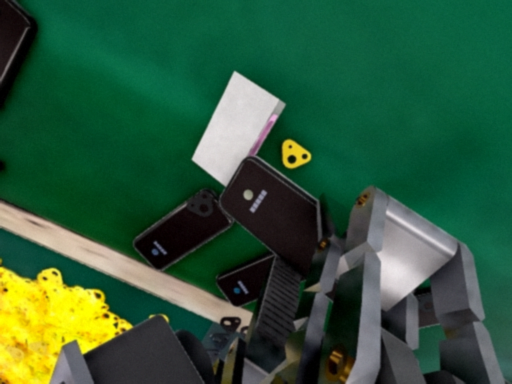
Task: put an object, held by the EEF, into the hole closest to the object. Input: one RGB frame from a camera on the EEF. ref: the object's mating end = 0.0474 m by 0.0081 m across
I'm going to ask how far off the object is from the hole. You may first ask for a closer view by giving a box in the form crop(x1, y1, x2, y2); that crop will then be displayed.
crop(140, 70, 340, 270)
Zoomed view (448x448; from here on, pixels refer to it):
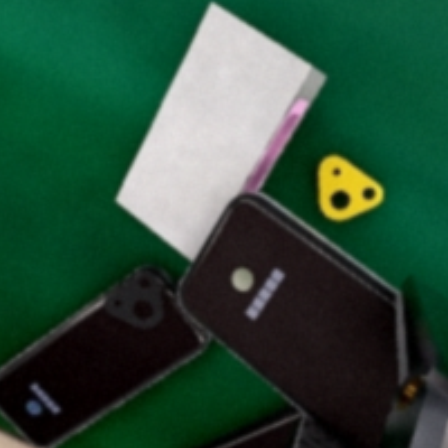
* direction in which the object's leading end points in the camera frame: [-0.77, -0.59, 0.24]
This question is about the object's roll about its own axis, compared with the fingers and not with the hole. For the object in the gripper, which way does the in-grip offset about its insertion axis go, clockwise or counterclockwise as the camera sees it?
clockwise
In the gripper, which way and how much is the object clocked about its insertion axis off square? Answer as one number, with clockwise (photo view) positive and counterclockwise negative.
4.2°
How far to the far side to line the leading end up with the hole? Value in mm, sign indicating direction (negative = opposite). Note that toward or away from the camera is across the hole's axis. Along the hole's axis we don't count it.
+5.9
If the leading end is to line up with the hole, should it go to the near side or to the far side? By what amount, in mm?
5.9 mm to the far side
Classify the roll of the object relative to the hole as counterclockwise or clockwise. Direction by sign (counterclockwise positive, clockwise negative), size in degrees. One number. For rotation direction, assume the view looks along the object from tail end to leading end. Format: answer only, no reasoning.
-2.9
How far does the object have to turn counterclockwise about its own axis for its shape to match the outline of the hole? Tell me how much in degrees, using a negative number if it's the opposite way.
+2.9
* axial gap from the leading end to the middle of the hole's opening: 1.2 mm
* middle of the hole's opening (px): [256, 179]
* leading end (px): [206, 242]
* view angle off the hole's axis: 70.8°
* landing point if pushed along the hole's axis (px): [203, 240]
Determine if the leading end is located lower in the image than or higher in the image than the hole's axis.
lower
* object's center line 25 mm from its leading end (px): [265, 288]
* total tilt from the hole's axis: 1.1°
